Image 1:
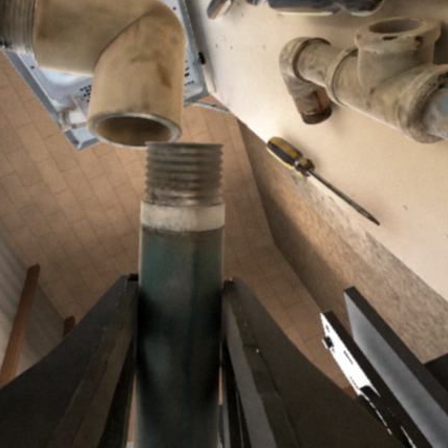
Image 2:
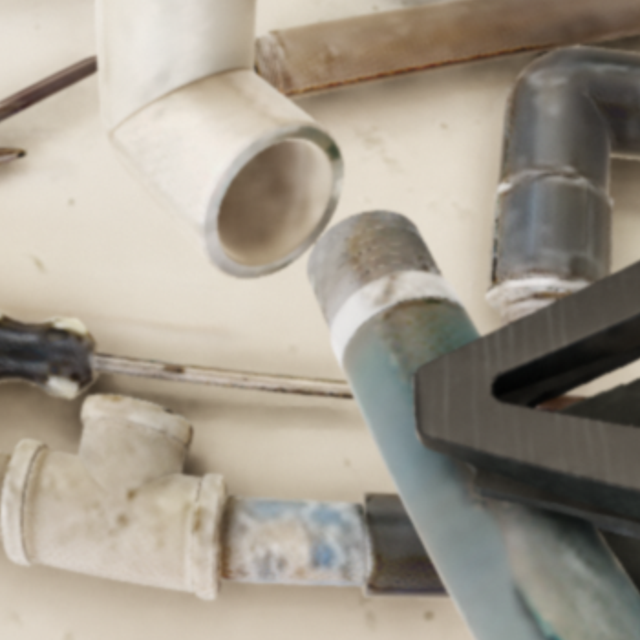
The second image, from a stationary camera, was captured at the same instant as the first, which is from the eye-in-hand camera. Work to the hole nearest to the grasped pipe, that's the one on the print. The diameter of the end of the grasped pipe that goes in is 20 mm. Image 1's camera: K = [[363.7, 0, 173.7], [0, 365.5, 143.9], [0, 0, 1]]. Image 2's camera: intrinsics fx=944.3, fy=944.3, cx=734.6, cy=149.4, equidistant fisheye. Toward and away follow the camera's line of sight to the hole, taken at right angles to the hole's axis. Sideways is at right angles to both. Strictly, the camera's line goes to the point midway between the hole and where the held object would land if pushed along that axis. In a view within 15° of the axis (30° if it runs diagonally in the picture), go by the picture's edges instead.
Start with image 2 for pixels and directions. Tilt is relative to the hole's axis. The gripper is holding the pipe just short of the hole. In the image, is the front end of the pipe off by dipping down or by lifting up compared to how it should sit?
up
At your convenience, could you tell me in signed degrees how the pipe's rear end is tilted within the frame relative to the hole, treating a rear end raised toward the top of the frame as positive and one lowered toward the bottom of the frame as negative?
-19°
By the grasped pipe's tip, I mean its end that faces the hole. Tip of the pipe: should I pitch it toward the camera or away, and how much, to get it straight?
Toward, 9°
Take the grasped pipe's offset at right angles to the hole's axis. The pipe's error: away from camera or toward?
Away from the camera.
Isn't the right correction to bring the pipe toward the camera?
Yes
